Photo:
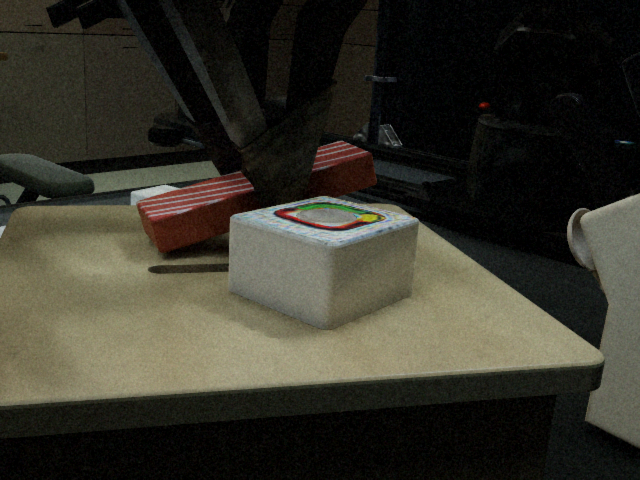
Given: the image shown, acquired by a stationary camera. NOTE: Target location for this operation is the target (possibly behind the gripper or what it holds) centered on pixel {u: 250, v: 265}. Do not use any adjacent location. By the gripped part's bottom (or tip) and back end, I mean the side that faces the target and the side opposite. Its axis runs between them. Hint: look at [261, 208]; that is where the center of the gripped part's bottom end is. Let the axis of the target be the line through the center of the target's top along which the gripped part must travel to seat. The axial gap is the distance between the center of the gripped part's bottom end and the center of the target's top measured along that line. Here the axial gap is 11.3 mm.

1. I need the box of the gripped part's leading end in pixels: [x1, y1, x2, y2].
[144, 169, 378, 255]
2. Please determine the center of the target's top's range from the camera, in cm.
22.8 cm
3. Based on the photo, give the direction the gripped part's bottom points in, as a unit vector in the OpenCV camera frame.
[0.18, 0.91, 0.39]
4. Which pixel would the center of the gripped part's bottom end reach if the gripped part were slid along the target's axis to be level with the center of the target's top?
[260, 241]
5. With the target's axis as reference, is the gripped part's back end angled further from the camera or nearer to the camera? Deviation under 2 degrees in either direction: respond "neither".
nearer
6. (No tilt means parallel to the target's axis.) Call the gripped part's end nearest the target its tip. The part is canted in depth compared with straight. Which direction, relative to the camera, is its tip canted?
Away from the camera
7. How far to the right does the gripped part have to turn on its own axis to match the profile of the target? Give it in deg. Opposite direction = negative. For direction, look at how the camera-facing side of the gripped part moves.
-9
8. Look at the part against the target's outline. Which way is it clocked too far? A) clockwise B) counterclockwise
B
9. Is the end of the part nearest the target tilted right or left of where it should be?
right
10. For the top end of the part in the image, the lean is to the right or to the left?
left
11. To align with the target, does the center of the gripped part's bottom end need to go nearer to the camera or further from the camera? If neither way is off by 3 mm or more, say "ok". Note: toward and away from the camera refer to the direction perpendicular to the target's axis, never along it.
nearer
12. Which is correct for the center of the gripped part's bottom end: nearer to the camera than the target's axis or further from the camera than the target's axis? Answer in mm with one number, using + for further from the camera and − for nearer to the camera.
25.7
